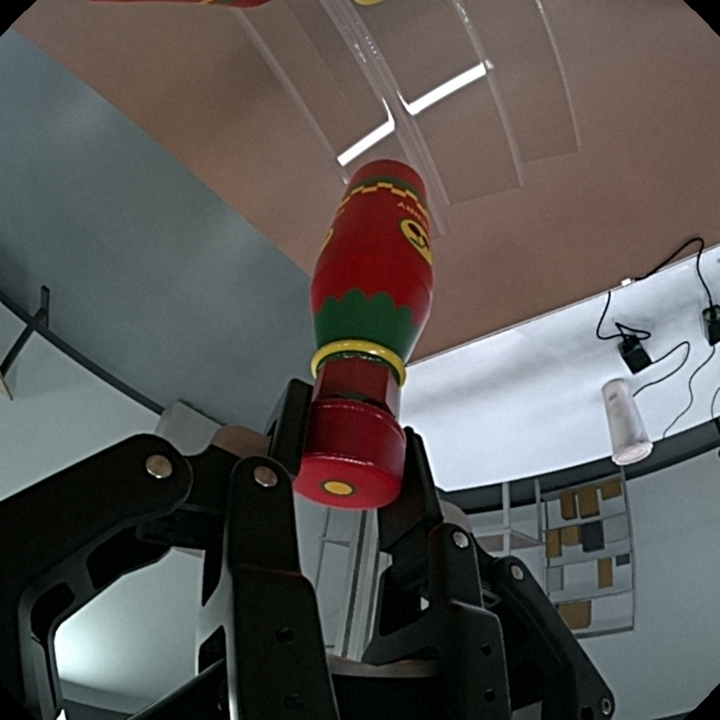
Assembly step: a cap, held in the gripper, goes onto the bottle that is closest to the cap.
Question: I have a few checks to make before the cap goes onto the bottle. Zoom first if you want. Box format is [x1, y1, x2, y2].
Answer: [260, 320, 490, 550]
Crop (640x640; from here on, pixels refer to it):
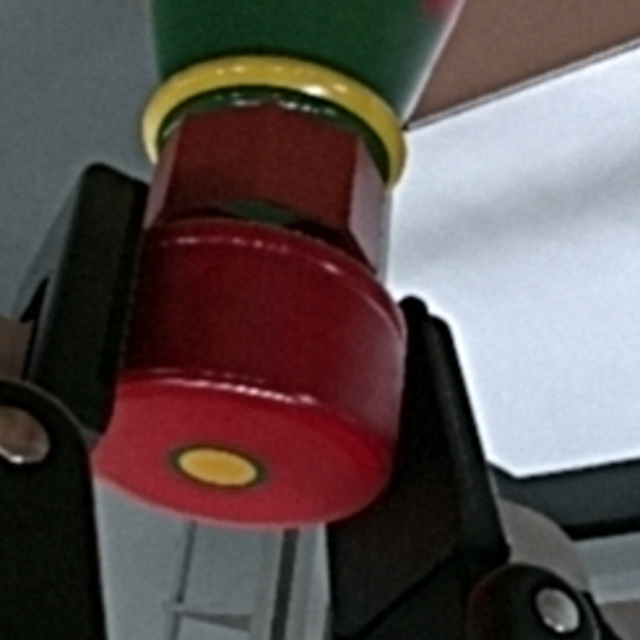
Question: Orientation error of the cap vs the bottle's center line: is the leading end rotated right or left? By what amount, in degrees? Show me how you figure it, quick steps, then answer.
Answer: Leading end at (245,318)
10 mm back along its center line: (231,394)
If it were straight, that would be at (232,400)
The difference has a component of 2.1 px left
At about 9.36 px/mm, that's 2.1 / 9.36 = 0.2 mm
Its rear end leans asin(0.2 / 10) = 1° that way, so its leading end points right
=> 1° right
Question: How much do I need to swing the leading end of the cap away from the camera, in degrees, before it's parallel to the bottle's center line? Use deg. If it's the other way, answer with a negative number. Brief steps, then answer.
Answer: If it were straight, the cap would be seen about 65° from end-on
It's seen about 56° from end-on
Its rear end leans 65 - 56 = 9° toward the camera, so its leading end points away from the camera
=> -9
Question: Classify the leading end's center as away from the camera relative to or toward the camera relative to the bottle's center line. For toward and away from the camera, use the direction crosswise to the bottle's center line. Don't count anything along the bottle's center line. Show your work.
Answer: Leading end at (245,318), bottle at (256,260)
Gap along the axis ≈ 11.2 mm
Pushed straight on, it lands at (259,233)
Its miss has a component of 27.3 px toward the camera
Scale that way ≈ 3.99 px/mm
Offset = 27.3 / 3.99 = 6.8 mm
=> toward
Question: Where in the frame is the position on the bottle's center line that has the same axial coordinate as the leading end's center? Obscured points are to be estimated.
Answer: (243,341)
